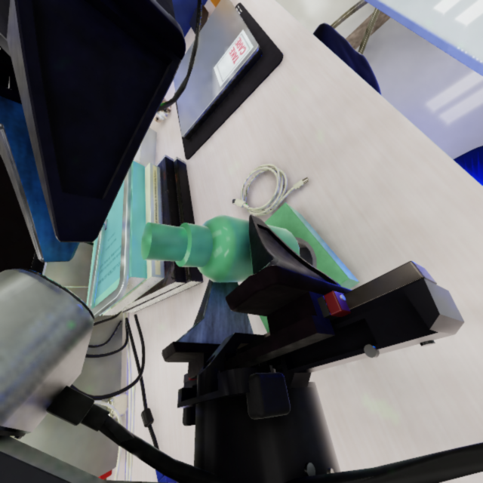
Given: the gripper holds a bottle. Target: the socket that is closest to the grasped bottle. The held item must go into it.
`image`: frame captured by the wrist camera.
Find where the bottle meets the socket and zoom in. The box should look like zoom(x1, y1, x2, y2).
zoom(40, 140, 300, 400)
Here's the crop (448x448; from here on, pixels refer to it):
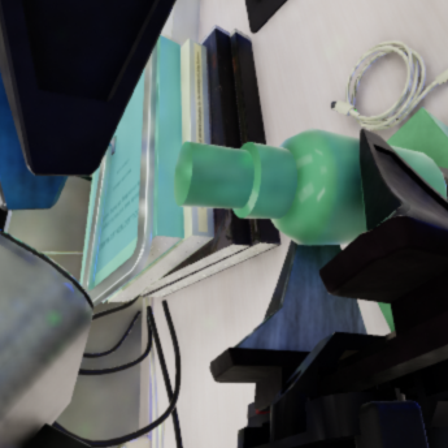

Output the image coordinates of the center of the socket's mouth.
[428, 212]

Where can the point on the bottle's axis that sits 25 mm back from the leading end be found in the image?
[375, 193]

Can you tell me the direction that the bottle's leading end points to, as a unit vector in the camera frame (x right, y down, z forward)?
[0.77, 0.11, 0.62]

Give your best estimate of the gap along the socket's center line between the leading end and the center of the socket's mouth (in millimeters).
25.1

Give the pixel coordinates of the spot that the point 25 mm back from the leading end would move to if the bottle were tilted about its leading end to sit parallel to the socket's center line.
[383, 187]

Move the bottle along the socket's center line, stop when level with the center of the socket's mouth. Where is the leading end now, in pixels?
[432, 204]

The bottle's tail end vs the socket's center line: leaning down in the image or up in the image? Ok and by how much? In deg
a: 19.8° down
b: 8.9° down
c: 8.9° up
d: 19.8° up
b

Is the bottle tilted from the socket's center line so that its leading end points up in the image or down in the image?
up

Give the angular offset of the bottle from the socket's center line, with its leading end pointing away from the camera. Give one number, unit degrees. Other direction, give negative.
-8.7
